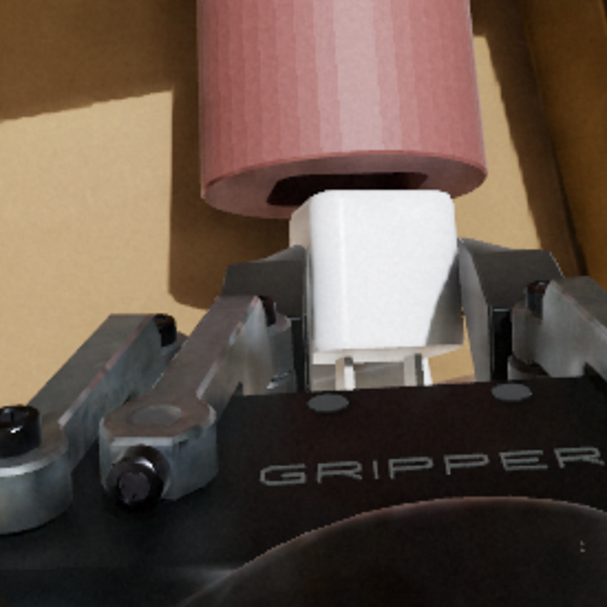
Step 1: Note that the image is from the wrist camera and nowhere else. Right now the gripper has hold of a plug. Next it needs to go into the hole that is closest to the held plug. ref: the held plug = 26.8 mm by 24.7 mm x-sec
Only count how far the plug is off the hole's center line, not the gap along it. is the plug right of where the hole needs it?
yes
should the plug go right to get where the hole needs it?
no
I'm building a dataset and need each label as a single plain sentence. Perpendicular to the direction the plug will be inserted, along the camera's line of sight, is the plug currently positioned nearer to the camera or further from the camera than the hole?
It is positioned nearer to the camera.
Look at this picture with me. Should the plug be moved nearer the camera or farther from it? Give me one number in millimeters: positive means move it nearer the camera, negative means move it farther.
-6.3 mm
